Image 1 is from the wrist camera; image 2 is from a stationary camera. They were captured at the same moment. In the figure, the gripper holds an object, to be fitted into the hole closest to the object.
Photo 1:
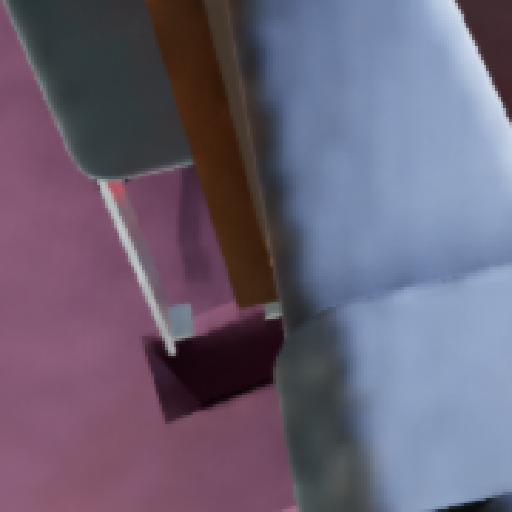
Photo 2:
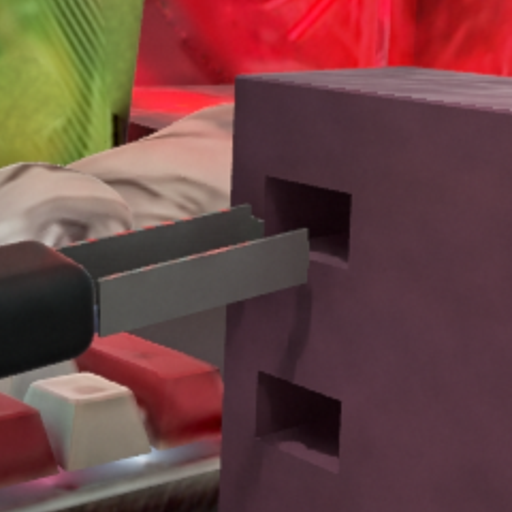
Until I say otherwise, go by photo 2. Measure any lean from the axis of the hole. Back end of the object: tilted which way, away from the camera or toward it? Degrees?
Away from the camera, 9°
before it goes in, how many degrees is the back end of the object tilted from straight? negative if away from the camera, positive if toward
-9°
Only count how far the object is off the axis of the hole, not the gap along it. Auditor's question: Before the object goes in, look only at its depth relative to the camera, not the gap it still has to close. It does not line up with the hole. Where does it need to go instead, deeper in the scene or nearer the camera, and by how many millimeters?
Nearer the camera, 2 mm
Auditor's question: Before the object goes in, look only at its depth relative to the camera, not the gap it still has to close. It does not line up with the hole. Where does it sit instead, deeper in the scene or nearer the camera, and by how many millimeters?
Deeper in the scene, 2 mm
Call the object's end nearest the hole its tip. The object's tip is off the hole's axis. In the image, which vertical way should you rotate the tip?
Down
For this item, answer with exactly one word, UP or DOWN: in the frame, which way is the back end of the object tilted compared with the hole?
DOWN
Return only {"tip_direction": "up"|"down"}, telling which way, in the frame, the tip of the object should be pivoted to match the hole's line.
{"tip_direction": "down"}
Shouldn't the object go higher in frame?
Yes
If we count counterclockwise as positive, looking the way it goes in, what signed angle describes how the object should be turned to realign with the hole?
5°
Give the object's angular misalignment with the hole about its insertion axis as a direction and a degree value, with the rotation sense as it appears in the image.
clockwise 5 deg
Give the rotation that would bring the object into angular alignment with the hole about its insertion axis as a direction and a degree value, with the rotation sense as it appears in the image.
anticlockwise 5 deg
